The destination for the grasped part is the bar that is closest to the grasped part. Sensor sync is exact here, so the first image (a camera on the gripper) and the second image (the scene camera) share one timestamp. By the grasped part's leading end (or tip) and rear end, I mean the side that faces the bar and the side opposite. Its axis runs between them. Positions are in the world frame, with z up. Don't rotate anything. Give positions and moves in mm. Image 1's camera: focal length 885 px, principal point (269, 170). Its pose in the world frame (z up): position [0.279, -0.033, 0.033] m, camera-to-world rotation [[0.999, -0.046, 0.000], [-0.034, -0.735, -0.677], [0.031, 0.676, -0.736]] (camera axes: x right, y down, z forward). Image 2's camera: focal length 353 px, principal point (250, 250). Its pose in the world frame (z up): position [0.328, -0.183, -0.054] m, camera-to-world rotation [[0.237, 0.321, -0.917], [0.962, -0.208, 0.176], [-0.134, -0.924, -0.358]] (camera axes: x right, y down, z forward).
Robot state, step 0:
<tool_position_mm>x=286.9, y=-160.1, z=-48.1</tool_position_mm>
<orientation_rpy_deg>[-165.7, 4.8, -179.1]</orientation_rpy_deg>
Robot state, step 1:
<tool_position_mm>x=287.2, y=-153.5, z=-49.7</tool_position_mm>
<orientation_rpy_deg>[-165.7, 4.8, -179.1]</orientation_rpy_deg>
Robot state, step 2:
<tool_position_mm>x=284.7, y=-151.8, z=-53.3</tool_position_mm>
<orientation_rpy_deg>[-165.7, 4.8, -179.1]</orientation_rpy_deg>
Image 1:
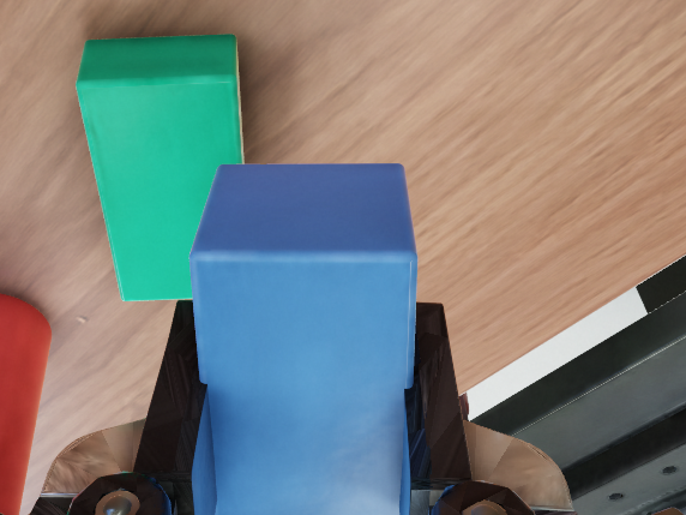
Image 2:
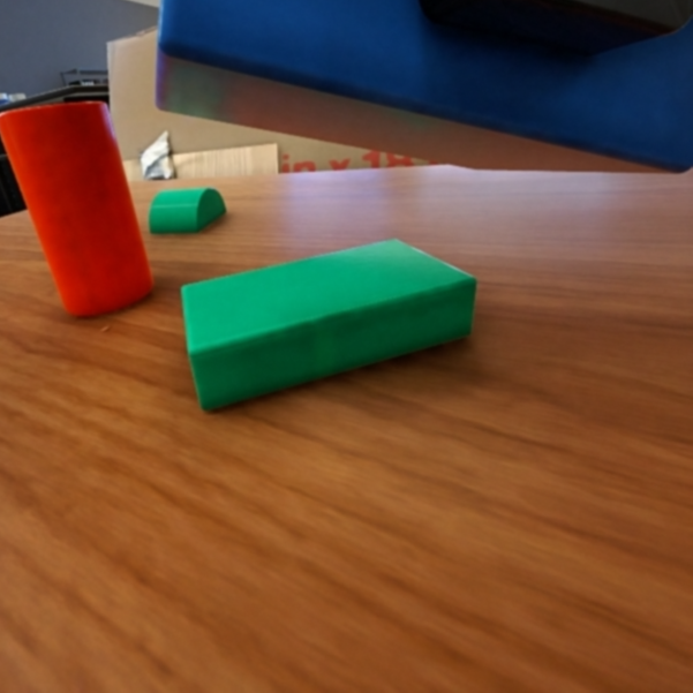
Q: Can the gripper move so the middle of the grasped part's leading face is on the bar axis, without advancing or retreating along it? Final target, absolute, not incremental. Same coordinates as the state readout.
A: x=258.9, y=-153.6, z=-53.3
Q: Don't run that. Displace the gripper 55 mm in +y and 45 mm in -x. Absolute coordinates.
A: x=239.7, y=-96.8, z=-53.3
